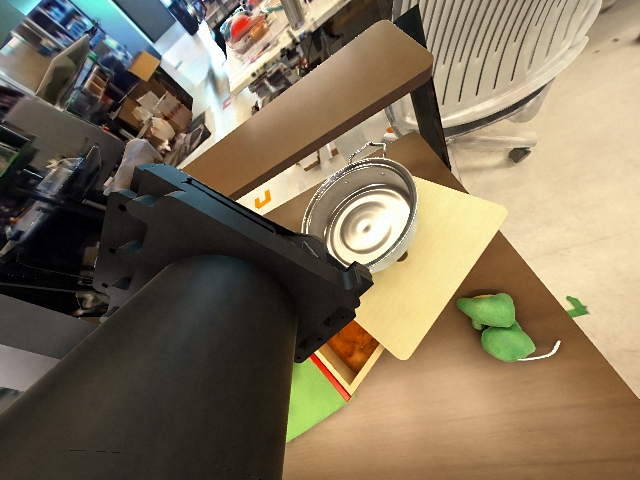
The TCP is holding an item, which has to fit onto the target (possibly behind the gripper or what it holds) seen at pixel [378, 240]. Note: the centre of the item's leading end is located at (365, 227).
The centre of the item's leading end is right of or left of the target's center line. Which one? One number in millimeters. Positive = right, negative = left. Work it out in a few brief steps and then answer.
Leading end at (365, 227), target at (378, 240)
Gap along the axis ≈ 25.9 mm
Pushed straight on, it lands at (370, 237)
Its miss has a component of 6.3 px left
Scale that way ≈ 1.03 px/mm
Offset = 6.3 / 1.03 = 6.1 mm
Answer: -6.1
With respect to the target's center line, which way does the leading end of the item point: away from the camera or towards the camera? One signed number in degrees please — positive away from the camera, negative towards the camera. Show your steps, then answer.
Leading end at (365, 227)
30 mm back along its center line: (348, 211)
If it were straight, that would be at (357, 213)
The difference has a component of 5.8 px away from the camera
At about 1.12 px/mm, that's 5.8 / 1.12 = 5.2 mm
Its tail end leans asin(5.2 / 30) = 10° that way, so its leading end points towards the camera
Answer: -10
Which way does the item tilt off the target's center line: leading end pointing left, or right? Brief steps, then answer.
Leading end at (365, 227)
30 mm back along its center line: (348, 211)
If it were straight, that would be at (357, 213)
The difference has a component of 7.3 px left
At about 1.33 px/mm, that's 7.3 / 1.33 = 5.5 mm
Its tail end leans asin(5.5 / 30) = 11° that way, so its leading end points right
Answer: Right
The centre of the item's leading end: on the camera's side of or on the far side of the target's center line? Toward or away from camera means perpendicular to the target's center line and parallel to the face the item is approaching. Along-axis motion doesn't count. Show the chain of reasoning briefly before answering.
Leading end at (365, 227), target at (378, 240)
Gap along the axis ≈ 25.9 mm
Pushed straight on, it lands at (370, 237)
Its miss has a component of 6.3 px away from the camera
Scale that way ≈ 0.94 px/mm
Offset = 6.3 / 0.94 = 6.7 mm
Answer: Far side
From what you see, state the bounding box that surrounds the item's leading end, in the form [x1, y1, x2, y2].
[326, 186, 416, 274]
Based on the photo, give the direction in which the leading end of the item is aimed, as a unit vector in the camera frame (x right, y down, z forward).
[0.61, 0.37, 0.71]
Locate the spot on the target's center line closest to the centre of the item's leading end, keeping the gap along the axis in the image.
(374, 230)
